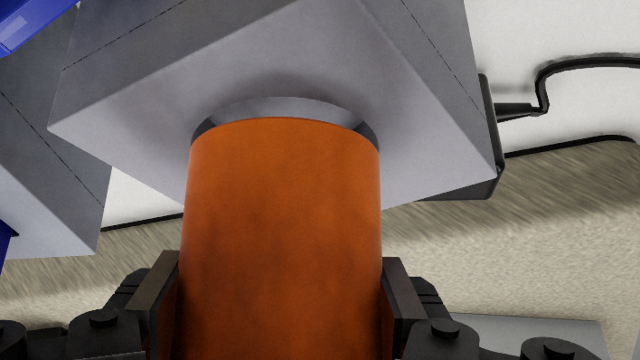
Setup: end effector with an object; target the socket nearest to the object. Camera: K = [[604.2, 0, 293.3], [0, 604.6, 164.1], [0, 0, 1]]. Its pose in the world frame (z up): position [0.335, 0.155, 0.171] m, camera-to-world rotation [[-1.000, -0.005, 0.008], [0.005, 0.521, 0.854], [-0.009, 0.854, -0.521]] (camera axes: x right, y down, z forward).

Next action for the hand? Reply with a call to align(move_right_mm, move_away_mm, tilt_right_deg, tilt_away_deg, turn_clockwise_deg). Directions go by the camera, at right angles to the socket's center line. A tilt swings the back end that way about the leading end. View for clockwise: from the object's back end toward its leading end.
align(0.0, 11.7, 1, -9, 0)
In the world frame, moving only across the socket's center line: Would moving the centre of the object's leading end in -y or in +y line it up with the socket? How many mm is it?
11.7 mm +y
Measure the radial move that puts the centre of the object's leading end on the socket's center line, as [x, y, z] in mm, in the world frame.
[0.3, 11.7, 0.0]
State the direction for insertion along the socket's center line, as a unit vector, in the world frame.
[0.00, 0.00, -1.00]
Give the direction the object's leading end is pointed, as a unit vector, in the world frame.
[-0.02, -0.16, -0.99]
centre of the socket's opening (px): [284, 155]
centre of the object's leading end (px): [284, 157]
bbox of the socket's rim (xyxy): [190, 98, 378, 198]
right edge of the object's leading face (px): [378, 161]
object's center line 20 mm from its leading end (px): [281, 233]
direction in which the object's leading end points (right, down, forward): [0.03, -0.93, 0.38]
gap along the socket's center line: 8.2 mm
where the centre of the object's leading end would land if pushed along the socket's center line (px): [285, 131]
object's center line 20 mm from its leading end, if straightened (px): [283, 228]
